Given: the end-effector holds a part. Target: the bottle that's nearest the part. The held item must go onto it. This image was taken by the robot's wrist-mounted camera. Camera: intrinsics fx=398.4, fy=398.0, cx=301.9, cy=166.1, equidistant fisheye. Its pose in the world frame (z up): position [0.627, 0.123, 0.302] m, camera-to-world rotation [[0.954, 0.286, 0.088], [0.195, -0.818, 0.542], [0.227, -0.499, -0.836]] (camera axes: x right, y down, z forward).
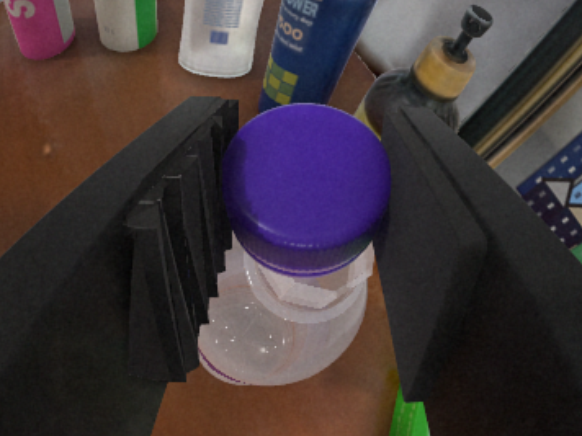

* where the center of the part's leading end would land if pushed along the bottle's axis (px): x=299, y=216

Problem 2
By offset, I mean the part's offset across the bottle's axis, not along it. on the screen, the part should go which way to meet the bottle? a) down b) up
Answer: a
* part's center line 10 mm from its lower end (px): x=306, y=184
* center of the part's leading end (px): x=304, y=209
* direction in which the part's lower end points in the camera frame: [-0.03, 0.54, 0.84]

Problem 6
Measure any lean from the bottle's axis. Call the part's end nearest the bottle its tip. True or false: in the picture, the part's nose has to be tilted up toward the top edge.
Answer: True

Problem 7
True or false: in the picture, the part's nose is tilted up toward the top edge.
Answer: False

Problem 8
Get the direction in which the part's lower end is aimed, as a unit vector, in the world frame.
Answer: [0.20, 0.01, -0.98]

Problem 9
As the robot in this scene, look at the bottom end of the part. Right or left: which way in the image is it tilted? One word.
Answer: right
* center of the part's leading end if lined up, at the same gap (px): x=328, y=234

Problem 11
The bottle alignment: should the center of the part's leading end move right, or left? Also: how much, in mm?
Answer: 5.1 mm right

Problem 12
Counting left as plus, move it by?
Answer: -5.1 mm

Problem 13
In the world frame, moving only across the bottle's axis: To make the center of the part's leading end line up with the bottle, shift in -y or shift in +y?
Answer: -y

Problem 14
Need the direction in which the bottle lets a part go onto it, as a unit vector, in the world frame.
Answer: [0.00, 0.00, -1.00]
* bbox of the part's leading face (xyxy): [231, 149, 376, 279]
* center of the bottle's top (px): x=323, y=240
